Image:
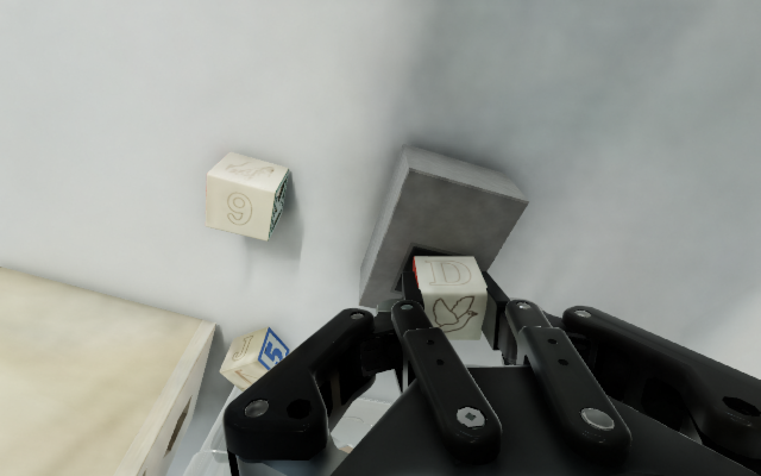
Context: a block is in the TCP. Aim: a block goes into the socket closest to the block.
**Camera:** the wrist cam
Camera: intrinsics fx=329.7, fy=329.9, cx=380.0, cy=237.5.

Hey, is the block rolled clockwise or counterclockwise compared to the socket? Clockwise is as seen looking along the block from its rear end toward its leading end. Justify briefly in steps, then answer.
Across its leading end, its midline runs from [411, 278] to [470, 278]
Matched to the socket, that would run from [413, 271] to [467, 285]
So it's rolled about 17° counterclockwise
Answer: counterclockwise
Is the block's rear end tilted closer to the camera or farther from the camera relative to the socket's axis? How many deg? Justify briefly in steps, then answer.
If it were straight, the block would be seen about 42° from end-on
It's seen about 38° from end-on
Its rear end leans 42 - 38 = 4° closer to the camera, so its leading end points farther from the camera
Answer: closer, 4°
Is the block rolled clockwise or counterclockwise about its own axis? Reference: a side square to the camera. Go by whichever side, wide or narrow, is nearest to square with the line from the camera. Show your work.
Across its leading end, its midline runs from [411, 278] to [470, 278]
Square to the camera, that would run from [412, 285] to [469, 271]
So it's rolled about 16° clockwise
Answer: clockwise
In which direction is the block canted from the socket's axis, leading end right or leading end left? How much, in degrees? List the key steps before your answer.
Leading end at [441, 278]
20 mm back along its center line: [447, 304]
If it were straight, that would be at [448, 305]
The difference has a component of 0.2 px left
At about 2.12 px/mm, that's 0.2 / 2.12 = 0.1 mm
Its rear end leans asin(0.1 / 20) = 0° that way
Answer: 0°
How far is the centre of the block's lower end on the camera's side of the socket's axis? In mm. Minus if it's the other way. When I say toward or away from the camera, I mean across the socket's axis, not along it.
-2.0
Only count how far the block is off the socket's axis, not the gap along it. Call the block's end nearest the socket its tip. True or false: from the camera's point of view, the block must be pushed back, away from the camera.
False
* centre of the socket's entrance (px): [431, 275]
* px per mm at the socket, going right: 1.9
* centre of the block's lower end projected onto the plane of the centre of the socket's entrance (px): [440, 276]
